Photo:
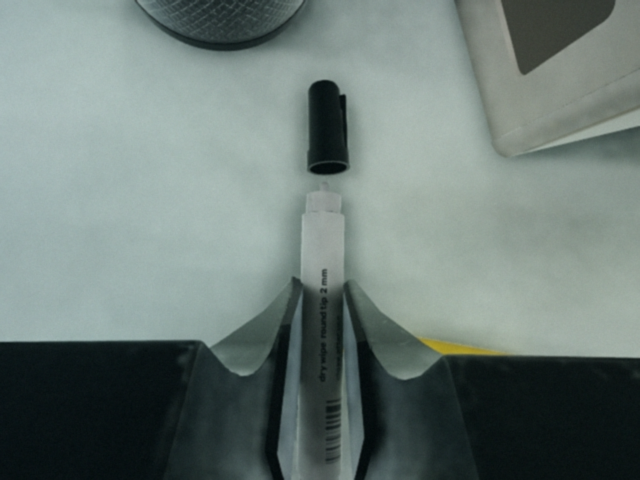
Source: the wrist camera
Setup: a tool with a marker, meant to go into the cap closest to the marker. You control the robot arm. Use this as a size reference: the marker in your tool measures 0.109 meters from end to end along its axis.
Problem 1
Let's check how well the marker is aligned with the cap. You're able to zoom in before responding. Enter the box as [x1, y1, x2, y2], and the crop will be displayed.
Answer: [200, 130, 380, 310]
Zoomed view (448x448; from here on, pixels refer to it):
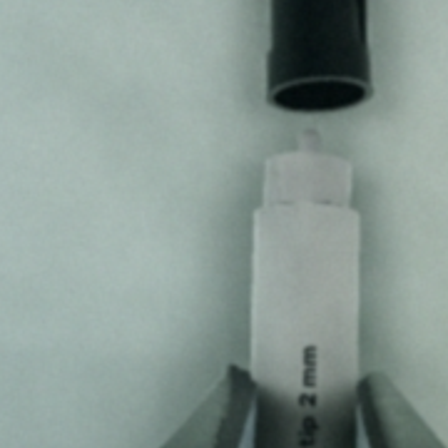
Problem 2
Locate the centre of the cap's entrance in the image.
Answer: (319, 96)
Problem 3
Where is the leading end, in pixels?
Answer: (310, 130)
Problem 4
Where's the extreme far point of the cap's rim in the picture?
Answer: (320, 110)
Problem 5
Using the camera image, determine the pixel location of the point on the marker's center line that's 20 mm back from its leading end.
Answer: (308, 260)
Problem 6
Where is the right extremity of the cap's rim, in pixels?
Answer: (366, 92)
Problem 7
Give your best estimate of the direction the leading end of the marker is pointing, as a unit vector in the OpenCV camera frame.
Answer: [0.02, -0.99, 0.16]
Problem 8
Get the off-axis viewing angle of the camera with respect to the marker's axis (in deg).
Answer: 73
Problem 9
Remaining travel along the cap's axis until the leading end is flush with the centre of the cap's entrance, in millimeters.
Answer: 5.2 mm
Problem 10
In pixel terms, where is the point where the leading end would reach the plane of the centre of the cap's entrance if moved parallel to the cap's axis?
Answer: (308, 96)
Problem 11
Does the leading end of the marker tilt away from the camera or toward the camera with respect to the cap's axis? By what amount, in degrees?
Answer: 1 degree away
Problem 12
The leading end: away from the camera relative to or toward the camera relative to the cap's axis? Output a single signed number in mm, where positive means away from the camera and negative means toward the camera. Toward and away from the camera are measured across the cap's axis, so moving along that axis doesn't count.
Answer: 0.1
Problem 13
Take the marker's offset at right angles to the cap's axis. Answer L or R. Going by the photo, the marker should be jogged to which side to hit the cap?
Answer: R
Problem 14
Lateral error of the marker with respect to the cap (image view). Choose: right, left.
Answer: Left
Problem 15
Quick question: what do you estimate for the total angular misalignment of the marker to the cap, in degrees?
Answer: 4
